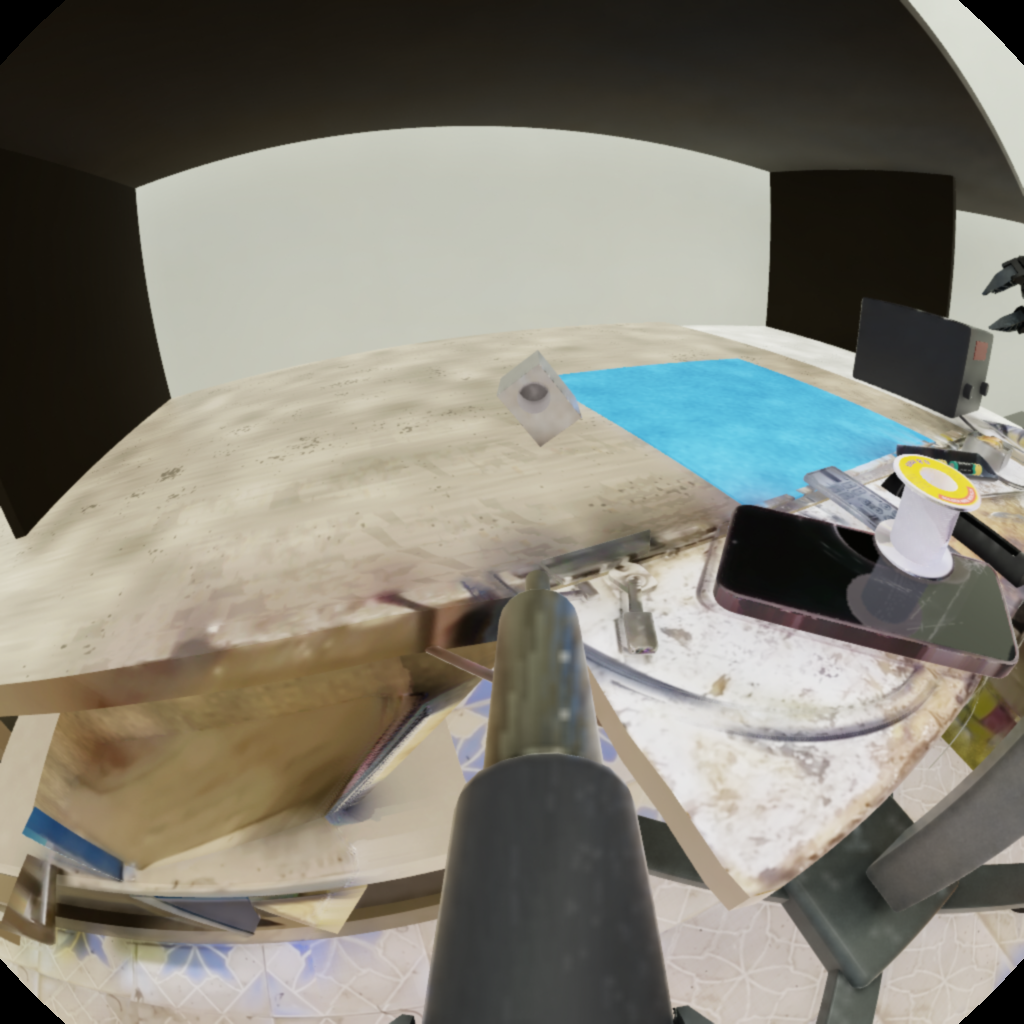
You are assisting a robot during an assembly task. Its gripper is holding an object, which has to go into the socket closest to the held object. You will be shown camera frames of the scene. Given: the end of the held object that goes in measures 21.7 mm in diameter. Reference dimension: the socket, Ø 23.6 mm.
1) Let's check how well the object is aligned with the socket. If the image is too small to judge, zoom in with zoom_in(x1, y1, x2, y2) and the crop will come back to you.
zoom_in(190, 340, 730, 880)
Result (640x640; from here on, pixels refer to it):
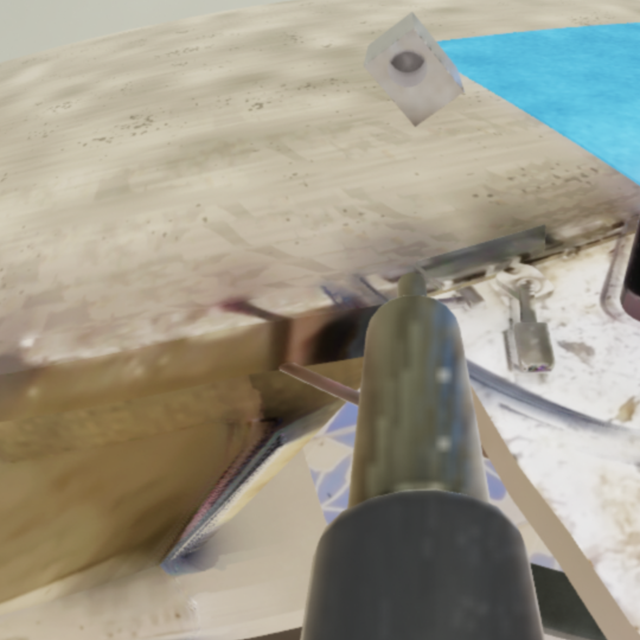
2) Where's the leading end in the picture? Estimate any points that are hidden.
(411, 285)
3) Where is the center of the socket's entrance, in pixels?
(407, 68)
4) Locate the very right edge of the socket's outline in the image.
(427, 68)
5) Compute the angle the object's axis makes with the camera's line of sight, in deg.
27
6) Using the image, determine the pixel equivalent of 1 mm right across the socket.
1.7
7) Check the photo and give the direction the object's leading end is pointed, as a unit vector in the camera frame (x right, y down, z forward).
[0.03, -0.31, 0.95]
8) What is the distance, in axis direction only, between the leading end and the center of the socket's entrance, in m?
0.2026
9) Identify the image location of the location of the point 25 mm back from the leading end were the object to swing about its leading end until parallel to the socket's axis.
(412, 350)
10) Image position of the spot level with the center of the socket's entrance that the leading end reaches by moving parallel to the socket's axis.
(408, 68)
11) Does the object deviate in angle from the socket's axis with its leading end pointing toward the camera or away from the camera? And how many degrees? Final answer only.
13° away
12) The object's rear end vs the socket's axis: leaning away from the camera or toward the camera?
Toward
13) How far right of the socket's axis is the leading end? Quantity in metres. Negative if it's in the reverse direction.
+0.0003
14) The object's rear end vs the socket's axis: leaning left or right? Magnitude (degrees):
1° right
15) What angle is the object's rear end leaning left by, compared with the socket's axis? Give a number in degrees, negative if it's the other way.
-1
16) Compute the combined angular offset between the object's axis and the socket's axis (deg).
13
